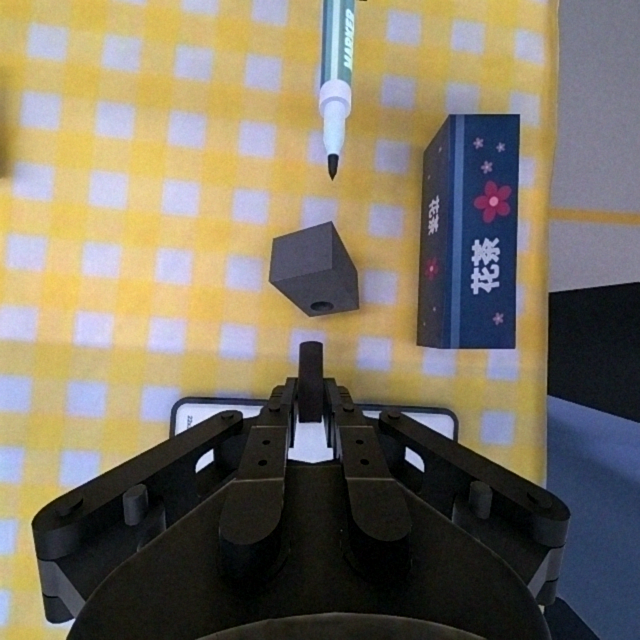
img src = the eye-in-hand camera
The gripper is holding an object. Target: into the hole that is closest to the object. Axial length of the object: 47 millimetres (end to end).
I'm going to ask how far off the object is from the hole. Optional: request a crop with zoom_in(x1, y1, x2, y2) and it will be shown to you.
zoom_in(270, 290, 440, 460)
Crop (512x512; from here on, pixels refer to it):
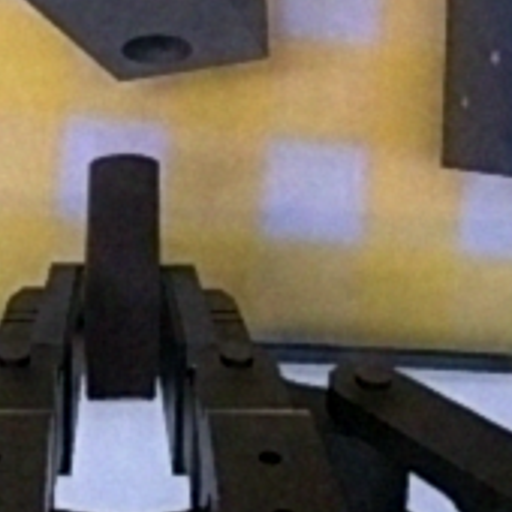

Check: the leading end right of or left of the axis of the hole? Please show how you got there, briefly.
Leading end at (123, 164), hole at (156, 50)
Gap along the axis ≈ 27.9 mm
Pushed straight in, it lands at (126, 46)
Its miss has a component of 30.2 px left
Scale that way ≈ 4.37 px/mm
Offset = 30.2 / 4.37 = 6.9 mm
So: left

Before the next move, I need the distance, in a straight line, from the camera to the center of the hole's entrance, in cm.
17.6 cm

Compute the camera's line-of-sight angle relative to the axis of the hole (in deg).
64

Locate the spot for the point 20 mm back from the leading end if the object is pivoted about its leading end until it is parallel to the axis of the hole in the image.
(121, 258)
